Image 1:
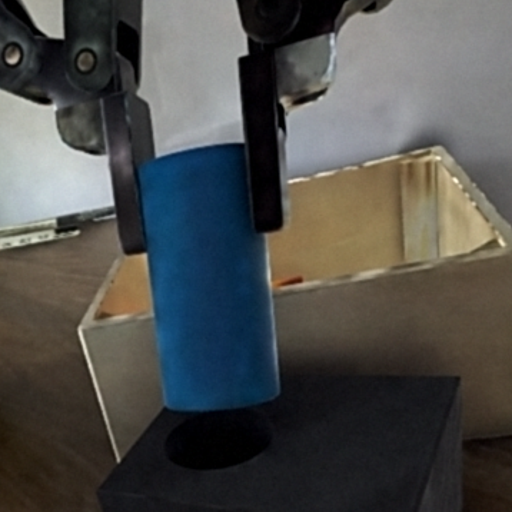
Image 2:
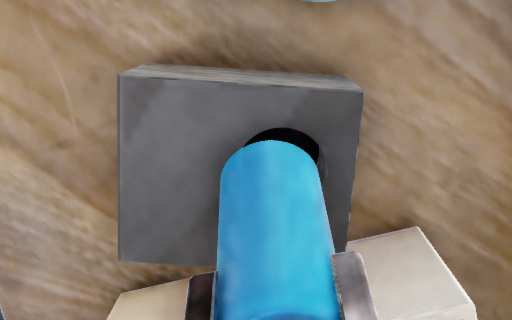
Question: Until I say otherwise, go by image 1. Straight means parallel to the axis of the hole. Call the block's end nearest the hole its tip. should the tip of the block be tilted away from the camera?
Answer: yes
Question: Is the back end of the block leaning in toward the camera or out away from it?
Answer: away
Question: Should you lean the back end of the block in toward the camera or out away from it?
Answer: toward
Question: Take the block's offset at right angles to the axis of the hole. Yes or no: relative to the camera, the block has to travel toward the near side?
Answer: No
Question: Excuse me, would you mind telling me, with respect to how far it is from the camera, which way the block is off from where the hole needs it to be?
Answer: Too near the camera
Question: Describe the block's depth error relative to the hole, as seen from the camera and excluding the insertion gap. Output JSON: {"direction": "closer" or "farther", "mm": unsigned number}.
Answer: {"direction": "closer", "mm": 3.0}
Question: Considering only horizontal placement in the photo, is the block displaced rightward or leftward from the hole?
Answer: It's displaced rightward.
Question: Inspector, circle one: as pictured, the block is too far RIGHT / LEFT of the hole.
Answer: Right
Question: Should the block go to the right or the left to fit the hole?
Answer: It should go to the left.
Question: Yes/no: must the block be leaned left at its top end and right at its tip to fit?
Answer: yes
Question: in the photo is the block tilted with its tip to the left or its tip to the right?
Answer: left
